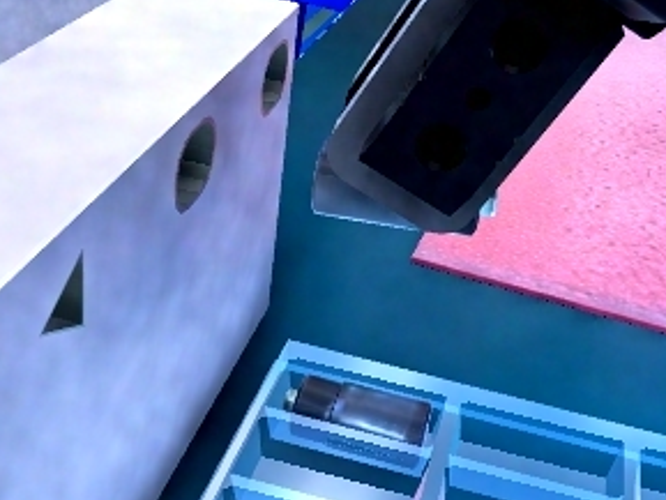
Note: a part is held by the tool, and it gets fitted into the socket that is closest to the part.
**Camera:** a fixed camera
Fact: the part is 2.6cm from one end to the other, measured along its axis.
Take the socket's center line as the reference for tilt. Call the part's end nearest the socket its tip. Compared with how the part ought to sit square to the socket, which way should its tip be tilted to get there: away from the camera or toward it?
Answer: Away from the camera
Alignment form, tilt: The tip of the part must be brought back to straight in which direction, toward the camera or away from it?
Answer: The tip must be brought back 4° away from the camera.
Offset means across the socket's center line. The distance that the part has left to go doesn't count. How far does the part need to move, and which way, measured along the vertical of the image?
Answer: 2.8 mm toward the bottom
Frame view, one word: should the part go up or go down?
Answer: down
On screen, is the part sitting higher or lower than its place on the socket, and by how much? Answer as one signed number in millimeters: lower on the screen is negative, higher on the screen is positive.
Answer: +2.8 mm
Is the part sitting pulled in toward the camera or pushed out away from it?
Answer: Pushed out away from the camera, 1.7 mm.
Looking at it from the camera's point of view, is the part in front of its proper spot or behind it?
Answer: behind
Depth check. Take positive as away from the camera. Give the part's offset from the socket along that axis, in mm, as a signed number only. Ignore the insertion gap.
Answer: +1.7
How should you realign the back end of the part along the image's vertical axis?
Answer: Tilt it down
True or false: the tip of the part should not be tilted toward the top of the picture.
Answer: False
